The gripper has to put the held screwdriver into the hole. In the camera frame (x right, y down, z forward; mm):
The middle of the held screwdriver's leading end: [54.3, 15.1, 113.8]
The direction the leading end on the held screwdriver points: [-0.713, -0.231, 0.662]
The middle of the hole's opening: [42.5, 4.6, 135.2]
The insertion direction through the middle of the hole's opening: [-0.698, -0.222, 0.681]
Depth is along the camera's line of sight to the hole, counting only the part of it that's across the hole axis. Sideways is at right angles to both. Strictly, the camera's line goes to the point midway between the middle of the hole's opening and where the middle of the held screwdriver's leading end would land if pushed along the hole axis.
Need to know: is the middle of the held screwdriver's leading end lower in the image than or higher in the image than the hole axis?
lower
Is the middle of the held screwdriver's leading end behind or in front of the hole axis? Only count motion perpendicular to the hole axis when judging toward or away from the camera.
in front
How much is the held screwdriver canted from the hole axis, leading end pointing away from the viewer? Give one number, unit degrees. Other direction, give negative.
-1
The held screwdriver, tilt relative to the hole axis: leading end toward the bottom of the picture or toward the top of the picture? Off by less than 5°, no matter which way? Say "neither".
neither
